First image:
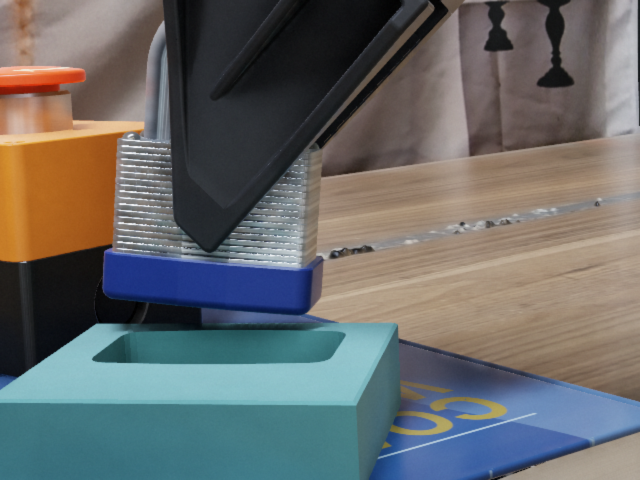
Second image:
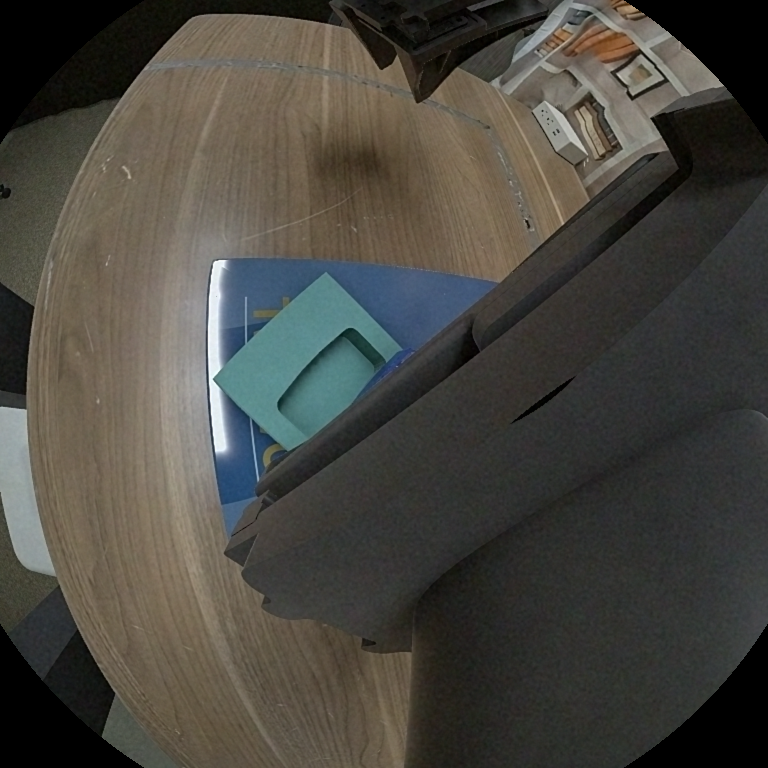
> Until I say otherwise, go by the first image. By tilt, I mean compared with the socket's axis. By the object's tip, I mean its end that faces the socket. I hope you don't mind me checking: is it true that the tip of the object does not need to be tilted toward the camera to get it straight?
Yes
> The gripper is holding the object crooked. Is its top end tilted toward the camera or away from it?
away
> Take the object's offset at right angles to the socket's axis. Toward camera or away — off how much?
25.1 mm away from the camera.
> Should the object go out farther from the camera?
No
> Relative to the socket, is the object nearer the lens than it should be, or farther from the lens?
Farther
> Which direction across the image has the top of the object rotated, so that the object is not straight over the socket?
Right
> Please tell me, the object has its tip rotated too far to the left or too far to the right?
Too far to the left.
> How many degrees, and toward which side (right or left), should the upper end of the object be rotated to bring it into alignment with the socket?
7° to the left
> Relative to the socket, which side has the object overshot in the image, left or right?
Left
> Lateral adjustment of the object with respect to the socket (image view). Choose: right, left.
Right
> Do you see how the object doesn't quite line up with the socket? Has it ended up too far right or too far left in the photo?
It's ended up too far left.
